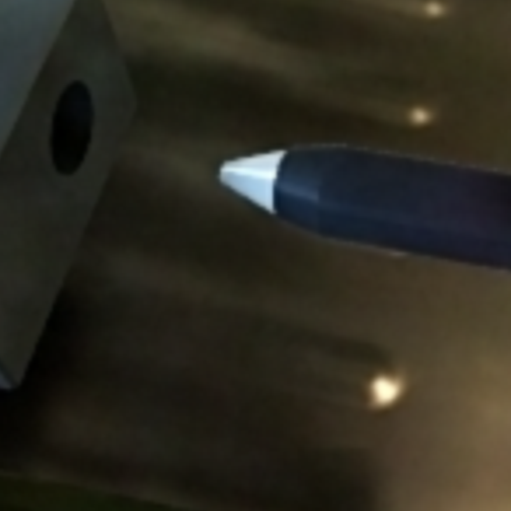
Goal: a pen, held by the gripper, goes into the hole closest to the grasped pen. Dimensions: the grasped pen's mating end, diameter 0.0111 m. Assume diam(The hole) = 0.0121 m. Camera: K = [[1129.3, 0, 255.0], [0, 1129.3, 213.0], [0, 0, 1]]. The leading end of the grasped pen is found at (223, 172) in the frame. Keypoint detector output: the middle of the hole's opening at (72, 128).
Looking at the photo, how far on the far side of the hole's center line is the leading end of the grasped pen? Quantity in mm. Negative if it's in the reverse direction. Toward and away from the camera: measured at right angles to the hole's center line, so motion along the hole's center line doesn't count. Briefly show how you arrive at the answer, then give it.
Leading end at (223, 172), hole at (72, 128)
Gap along the axis ≈ 20.1 mm
Pushed straight in, it lands at (71, 147)
Its miss has a component of 2.1 px away from the camera
Scale that way ≈ 3.33 px/mm
Offset = 2.1 / 3.33 = 0.6 mm
Final answer: 0.6

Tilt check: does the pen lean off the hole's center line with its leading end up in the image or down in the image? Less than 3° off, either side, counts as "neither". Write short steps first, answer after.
Leading end at (223, 172)
20 mm back along its center line: (382, 200)
If it were straight, that would be at (384, 198)
The difference has a component of 1.4 px down in the image
At about 8.6 px/mm, that's 1.4 / 8.6 = 0.2 mm
Its rear end leans asin(0.2 / 20) = 1° that way, so its leading end points up in the image
Final answer: neither

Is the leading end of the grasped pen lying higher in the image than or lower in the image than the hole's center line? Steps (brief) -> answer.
Leading end at (223, 172), hole at (72, 128)
Gap along the axis ≈ 20.1 mm
Pushed straight in, it lands at (71, 147)
Its miss has a component of 18.8 px down in the image
Scale that way ≈ 7.96 px/mm
Offset = 18.8 / 7.96 = 2.4 mm
Final answer: lower

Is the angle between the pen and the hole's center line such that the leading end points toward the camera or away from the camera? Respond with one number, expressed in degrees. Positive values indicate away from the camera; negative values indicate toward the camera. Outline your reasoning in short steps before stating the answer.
If it were straight, the pen would be seen about 73° from end-on
It's seen about 69° from end-on
Its rear end leans 73 - 69 = 4° toward the camera, so its leading end points away from the camera
Final answer: 4
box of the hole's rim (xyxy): [50, 80, 93, 176]
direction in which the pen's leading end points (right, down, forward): [-0.93, -0.17, 0.33]
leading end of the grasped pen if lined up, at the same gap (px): (224, 152)
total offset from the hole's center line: 2.4 mm
